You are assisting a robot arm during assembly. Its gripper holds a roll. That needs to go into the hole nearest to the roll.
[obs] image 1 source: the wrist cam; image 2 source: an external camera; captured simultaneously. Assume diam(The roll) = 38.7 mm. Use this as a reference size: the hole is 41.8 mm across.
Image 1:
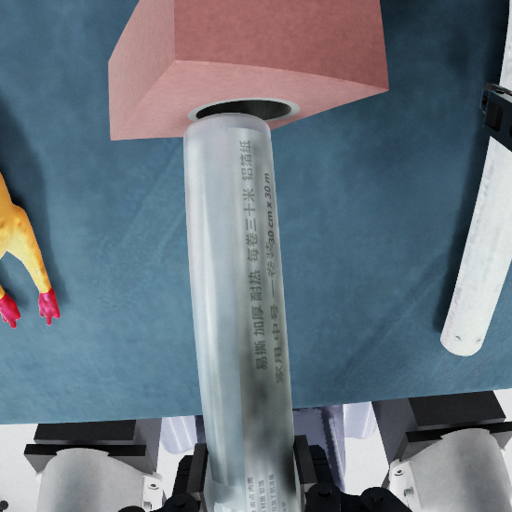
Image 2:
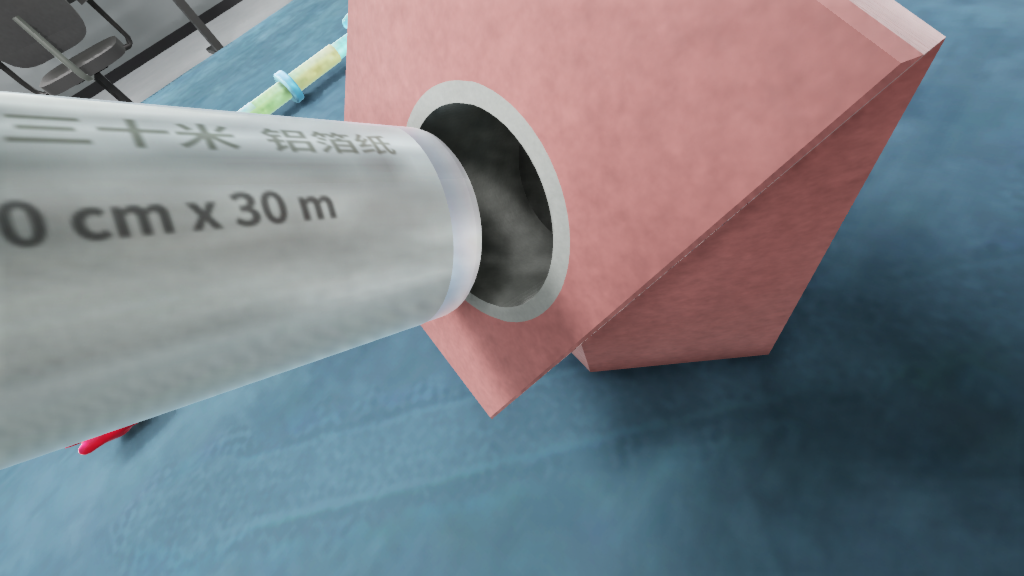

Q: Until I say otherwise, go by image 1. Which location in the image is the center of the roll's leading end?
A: (226,129)

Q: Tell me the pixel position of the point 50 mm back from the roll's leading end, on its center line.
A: (233,236)

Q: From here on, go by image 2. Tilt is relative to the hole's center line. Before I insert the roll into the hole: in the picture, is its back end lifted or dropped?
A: Lifted

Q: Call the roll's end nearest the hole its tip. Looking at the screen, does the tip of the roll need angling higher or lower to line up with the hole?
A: Higher

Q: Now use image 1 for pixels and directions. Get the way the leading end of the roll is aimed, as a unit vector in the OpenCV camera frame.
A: [-0.08, -0.99, -0.10]

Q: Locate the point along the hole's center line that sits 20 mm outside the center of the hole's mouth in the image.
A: (246,155)

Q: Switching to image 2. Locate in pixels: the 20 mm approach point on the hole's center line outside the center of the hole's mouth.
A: (386,249)

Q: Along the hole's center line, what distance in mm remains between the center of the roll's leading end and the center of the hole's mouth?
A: 7 mm

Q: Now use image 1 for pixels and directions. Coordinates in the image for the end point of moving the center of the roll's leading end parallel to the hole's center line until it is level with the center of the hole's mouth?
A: (225,115)

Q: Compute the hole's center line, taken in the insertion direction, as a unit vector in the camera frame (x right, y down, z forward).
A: [-0.06, -0.95, -0.32]

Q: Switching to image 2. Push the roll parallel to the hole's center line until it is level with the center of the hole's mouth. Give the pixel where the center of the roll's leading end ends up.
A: (448,216)

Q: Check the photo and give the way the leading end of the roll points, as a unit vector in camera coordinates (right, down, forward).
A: [0.66, -0.22, 0.72]

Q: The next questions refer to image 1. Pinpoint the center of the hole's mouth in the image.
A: (243,112)

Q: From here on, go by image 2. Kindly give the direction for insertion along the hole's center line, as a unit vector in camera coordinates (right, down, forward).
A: [0.69, -0.41, 0.60]

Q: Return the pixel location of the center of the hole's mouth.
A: (472,214)

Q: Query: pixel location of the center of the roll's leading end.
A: (423,226)

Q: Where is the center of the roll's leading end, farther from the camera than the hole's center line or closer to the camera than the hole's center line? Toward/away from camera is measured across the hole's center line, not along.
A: farther

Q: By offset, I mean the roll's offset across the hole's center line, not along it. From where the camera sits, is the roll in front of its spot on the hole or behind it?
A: behind

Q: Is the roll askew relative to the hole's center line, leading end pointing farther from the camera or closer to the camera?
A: farther

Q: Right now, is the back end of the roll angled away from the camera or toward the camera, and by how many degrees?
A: Toward the camera, 7 degrees

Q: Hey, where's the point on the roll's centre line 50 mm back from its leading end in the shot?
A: (81,270)
